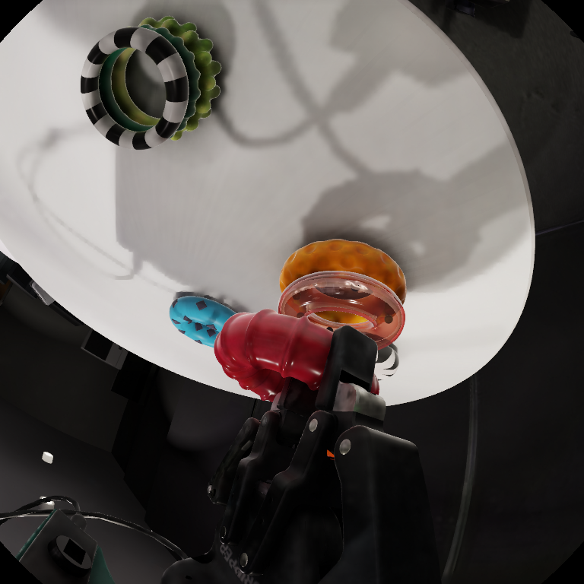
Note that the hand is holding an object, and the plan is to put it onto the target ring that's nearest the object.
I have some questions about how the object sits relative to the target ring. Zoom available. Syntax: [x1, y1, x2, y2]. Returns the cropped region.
[110, 200, 430, 520]
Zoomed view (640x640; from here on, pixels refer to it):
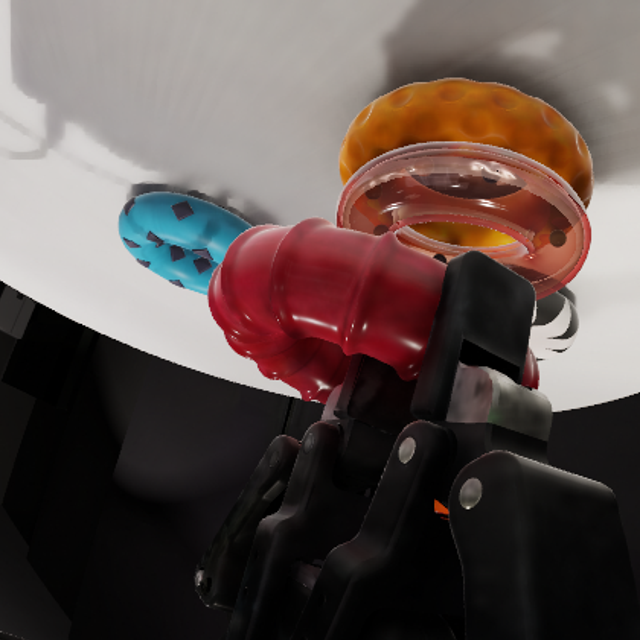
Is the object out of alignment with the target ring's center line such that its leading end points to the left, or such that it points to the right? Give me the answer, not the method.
Right
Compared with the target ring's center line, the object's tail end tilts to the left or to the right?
Left
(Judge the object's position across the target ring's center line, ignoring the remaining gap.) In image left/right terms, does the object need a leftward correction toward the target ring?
No
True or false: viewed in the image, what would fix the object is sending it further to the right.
True
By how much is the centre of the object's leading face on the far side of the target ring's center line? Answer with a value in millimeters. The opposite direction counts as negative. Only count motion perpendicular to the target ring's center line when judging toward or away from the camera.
-3.3
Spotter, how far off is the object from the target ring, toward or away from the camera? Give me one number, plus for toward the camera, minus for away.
+3.3 mm
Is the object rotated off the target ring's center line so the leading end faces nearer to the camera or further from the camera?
Further
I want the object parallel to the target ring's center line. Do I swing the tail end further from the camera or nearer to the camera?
Further
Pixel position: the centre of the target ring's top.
(457, 267)
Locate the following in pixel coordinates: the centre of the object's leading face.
(386, 301)
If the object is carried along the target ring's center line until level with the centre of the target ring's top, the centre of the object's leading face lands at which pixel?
(396, 252)
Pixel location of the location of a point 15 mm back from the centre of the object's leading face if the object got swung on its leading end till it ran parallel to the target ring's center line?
(375, 349)
